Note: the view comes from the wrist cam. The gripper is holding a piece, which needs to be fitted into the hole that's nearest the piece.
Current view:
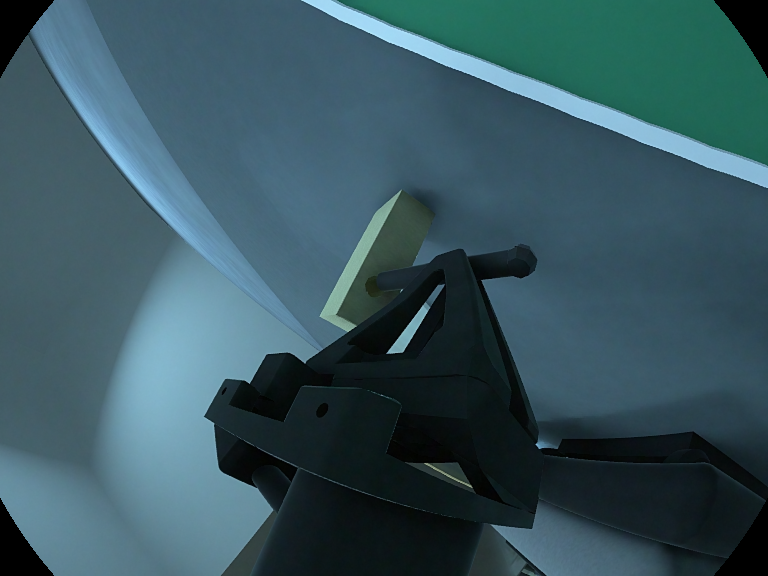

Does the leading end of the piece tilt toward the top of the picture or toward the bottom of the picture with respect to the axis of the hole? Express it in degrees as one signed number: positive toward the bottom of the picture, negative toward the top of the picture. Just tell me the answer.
-6
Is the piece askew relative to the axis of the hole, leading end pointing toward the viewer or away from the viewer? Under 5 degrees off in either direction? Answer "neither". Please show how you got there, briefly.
If it were straight, the piece would be seen about 25° from end-on
It's seen about 43° from end-on
Its rear end leans 43 - 25 = 18° away from the viewer, so its leading end points toward the viewer
Answer: Toward
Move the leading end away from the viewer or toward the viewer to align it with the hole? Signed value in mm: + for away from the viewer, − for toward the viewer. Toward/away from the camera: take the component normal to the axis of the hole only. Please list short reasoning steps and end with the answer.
Leading end at (383, 281), hole at (375, 286)
Gap along the axis ≈ 8.0 mm
Pushed straight in, it lands at (378, 283)
Its miss has a component of 3.4 px away from the viewer
Scale that way ≈ 1.58 px/mm
Offset = 3.4 / 1.58 = 2.2 mm
Answer: -2.2
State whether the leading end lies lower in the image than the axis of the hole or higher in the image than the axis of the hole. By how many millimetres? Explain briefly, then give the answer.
Leading end at (383, 281), hole at (375, 286)
Gap along the axis ≈ 8.0 mm
Pushed straight in, it lands at (378, 283)
Its miss has a component of 2.5 px toward the top of the picture
Scale that way ≈ 1.72 px/mm
Offset = 2.5 / 1.72 = 1.5 mm
Answer: Higher, 1.5 mm
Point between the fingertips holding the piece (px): (457, 264)
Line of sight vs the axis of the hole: 23 degrees
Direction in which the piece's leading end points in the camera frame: [-0.68, 0.09, 0.73]
